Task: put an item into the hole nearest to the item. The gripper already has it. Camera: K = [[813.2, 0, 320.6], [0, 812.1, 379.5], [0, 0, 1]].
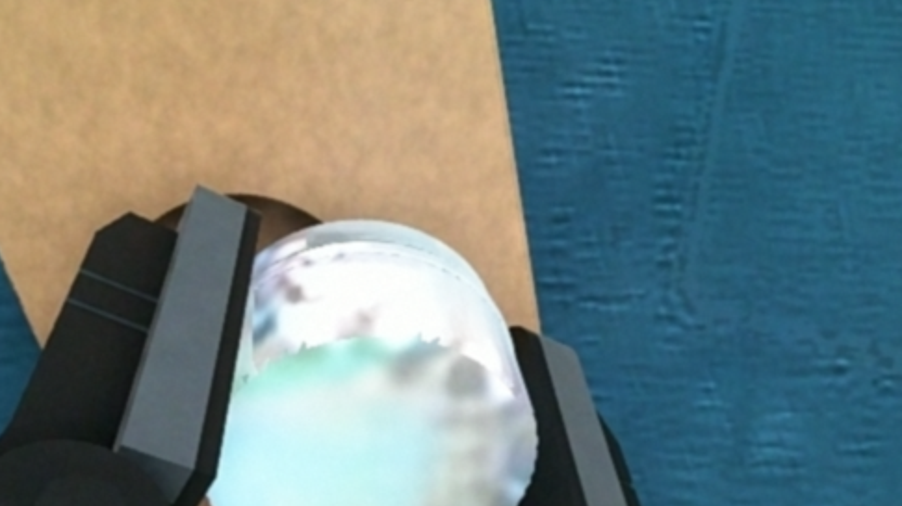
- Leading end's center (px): (354, 351)
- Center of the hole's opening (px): (242, 328)
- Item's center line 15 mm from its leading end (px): (365, 442)
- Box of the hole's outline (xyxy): [109, 193, 376, 443]
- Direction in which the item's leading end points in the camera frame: [-0.04, -0.60, 0.80]
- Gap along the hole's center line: 26.1 mm
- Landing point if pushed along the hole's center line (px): (345, 271)
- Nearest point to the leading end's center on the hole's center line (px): (225, 418)
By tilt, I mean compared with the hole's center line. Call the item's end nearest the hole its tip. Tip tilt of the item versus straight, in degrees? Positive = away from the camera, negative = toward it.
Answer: -10°
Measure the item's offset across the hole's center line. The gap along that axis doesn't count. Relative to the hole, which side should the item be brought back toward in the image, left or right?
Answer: Left
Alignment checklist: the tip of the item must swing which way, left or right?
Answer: right
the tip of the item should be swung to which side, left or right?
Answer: right
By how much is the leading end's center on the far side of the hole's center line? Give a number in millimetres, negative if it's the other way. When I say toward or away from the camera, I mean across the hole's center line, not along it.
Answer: -9.2
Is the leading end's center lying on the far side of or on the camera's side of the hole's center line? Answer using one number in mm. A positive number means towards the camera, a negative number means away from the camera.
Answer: 9.2
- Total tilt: 10 deg
